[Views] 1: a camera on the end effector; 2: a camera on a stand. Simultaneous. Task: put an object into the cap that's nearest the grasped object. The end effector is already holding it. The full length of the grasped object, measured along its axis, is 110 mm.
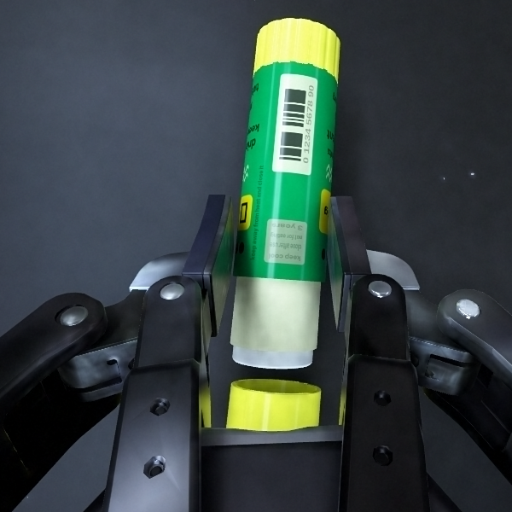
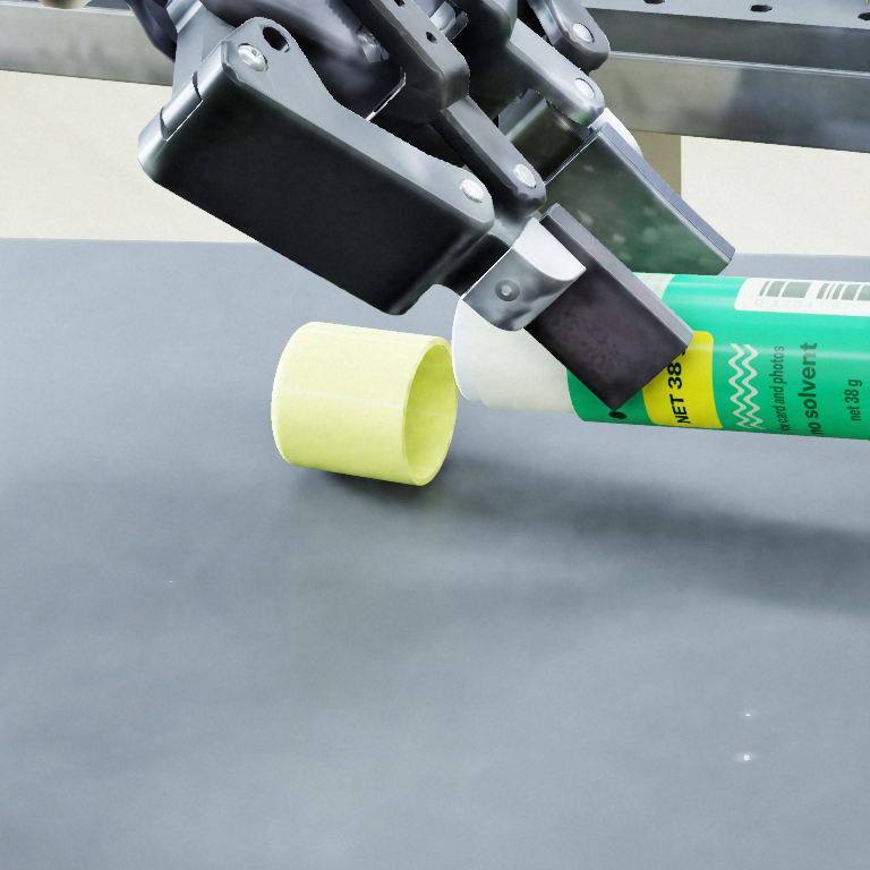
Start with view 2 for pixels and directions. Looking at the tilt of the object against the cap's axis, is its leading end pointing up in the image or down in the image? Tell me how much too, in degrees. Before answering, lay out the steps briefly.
Leading end at [473, 339]
50 mm back along its center line: [713, 352]
If it were straight, that would be at [713, 371]
The difference has a component of 18.3 px up in the image
At about 5.16 px/mm, that's 18.3 / 5.16 = 3.5 mm
Its back end leans asin(3.5 / 50) = 4° that way, so its leading end points down in the image
Final answer: down, 4 degrees
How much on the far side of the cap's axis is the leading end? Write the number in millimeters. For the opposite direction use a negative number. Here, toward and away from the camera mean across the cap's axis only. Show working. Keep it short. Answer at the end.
View 2: leading end at [473, 339], cap at [430, 411]
View 1: leading end at [272, 361], cap at [276, 385]
Let g be the gap along the axis, d the offset away from view 2's camera, and s the offset downward in view 2
s ≈ -15.6 mm
In view 2 it looks 6.4 mm out along the axis: 0.93 g + 0.35 d + 0.01 s = 6.4
In view 1 it looks -2.0 mm across the axis (right is positive): -0.87 d + 0.49 s = -2.0
Solving: g = 9.5 mm, d = -6.5 mm
Final answer: -6.5
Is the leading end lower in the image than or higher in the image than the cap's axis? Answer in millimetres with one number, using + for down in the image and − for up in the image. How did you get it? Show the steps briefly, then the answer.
Leading end at [473, 339], cap at [430, 411]
Gap along the axis ≈ 9.4 mm
Pushed straight in, it lands at [430, 334]
Its miss has a component of 76.9 px up in the image
Scale that way ≈ 4.92 px/mm
Offset = 76.9 / 4.92 = 15.6 mm
Final answer: -15.6
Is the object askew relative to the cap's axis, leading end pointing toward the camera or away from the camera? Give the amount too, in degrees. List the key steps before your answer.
If it were straight, the object would be seen about 70° from end-on
It's seen about 69° from end-on
Its back end leans 70 - 69 = 1° toward the camera, so its leading end points away from the camera
Final answer: away, 1 degree
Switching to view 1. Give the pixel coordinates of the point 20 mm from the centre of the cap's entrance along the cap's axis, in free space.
[282, 324]
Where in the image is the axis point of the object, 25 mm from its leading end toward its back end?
[279, 279]
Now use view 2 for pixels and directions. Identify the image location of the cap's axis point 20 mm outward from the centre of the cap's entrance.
[522, 424]
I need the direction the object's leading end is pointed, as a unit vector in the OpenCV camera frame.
[-0.92, -0.06, 0.38]
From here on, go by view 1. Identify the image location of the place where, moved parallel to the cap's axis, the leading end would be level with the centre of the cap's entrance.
[269, 394]
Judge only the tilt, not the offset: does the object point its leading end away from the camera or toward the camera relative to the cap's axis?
away
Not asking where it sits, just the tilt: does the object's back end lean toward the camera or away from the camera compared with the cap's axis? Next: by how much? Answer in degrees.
toward, 4 degrees
